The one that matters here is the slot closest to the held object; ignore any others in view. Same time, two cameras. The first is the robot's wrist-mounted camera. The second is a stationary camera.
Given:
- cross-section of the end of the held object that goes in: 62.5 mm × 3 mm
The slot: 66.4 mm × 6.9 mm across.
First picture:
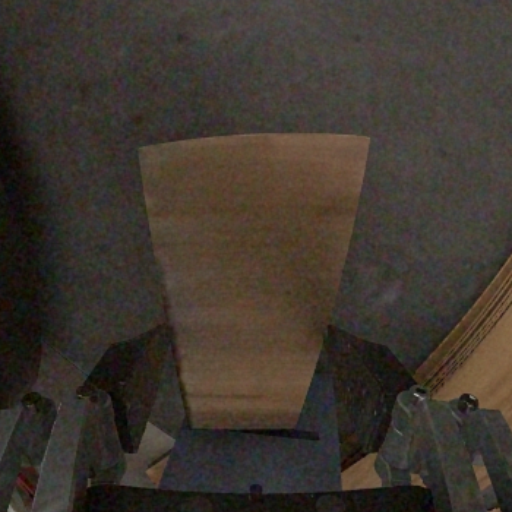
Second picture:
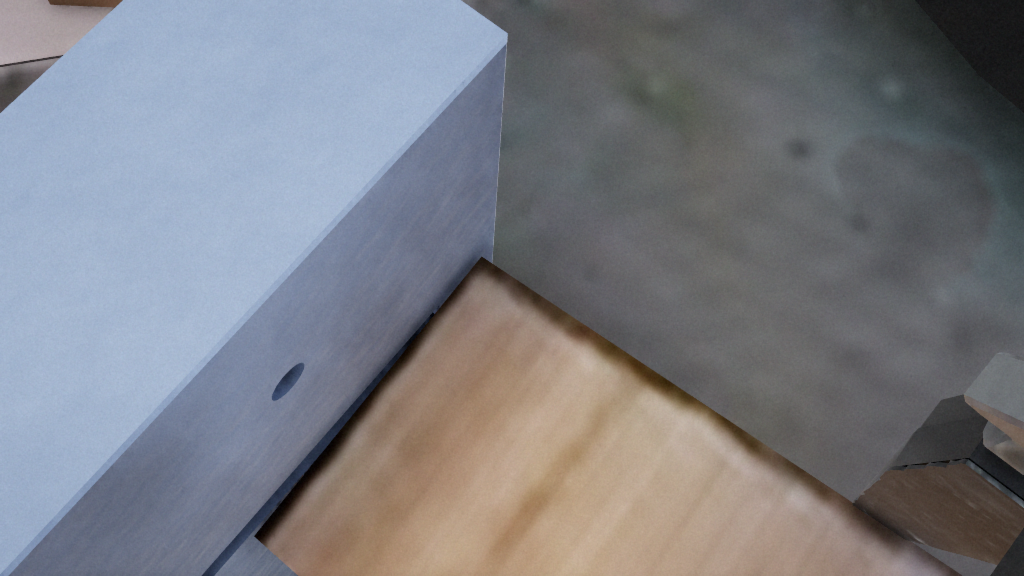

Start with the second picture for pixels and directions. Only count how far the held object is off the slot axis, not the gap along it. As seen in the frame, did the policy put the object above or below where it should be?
Above
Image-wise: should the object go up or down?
Down
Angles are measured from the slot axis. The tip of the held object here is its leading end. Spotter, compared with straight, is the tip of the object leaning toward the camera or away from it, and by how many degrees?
Away from the camera, 14°
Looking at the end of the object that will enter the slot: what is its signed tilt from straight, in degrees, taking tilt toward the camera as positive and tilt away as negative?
-14°
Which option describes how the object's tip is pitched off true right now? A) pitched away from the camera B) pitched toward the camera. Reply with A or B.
A
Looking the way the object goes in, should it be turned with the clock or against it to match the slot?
With it
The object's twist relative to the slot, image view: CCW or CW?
CCW
